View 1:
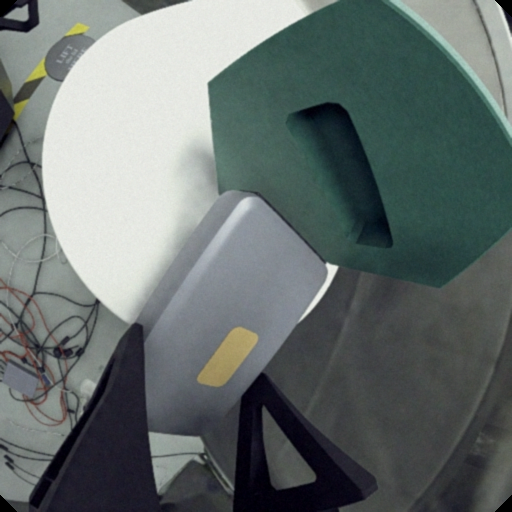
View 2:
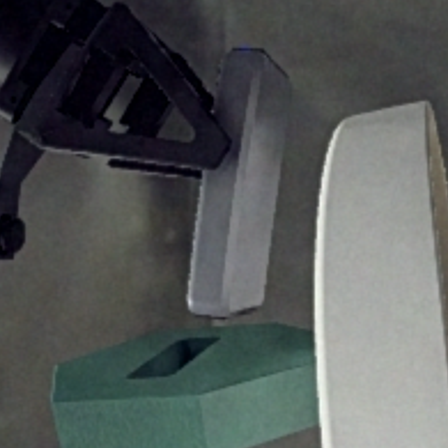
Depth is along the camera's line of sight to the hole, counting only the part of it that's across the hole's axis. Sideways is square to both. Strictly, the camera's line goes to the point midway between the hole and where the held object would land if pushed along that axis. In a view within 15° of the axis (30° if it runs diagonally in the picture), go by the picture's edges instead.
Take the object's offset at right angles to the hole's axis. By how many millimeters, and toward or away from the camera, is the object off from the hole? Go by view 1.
23.8 mm away from the camera.
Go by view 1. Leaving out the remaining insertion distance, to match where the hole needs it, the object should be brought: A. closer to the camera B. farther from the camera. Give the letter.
A
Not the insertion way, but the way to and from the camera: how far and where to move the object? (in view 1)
23.8 mm closer to the camera
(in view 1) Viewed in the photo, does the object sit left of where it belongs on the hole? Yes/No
Yes
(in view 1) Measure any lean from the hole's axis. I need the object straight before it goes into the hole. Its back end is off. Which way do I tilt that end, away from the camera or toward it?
Toward the camera.
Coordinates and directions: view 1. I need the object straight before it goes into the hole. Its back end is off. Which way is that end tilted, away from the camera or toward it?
Away from the camera.
